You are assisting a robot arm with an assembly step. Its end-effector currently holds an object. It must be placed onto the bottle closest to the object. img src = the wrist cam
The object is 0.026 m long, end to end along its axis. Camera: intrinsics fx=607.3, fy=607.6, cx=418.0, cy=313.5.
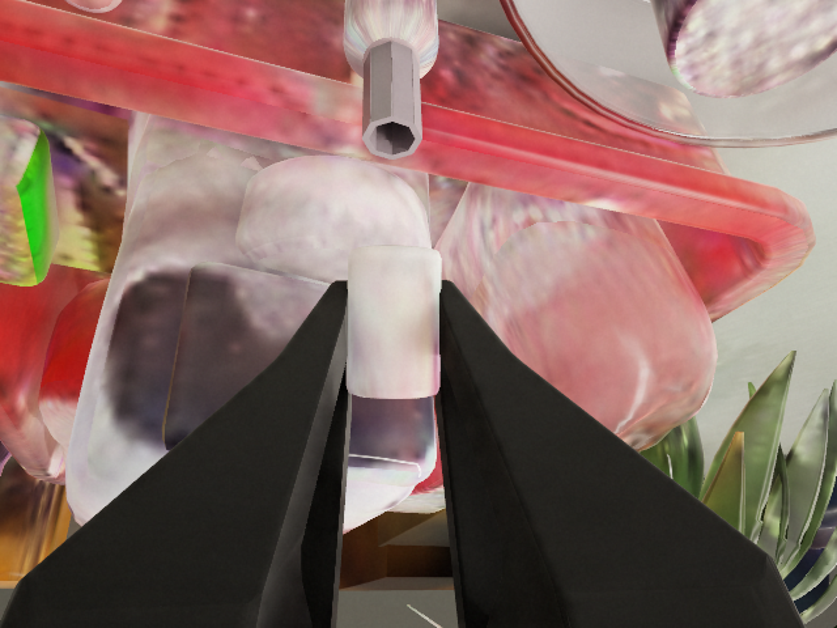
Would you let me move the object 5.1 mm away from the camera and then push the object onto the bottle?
No. Swing the object's back end 27° toward the camera, pivoting on its leading end. Then make that move, and guide it straight on.
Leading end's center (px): x=395, y=250
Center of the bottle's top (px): x=392, y=138
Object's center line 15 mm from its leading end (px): x=393, y=333
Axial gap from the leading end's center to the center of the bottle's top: 31.9 mm
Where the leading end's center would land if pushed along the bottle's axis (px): x=393, y=121
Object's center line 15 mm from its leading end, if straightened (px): x=395, y=324
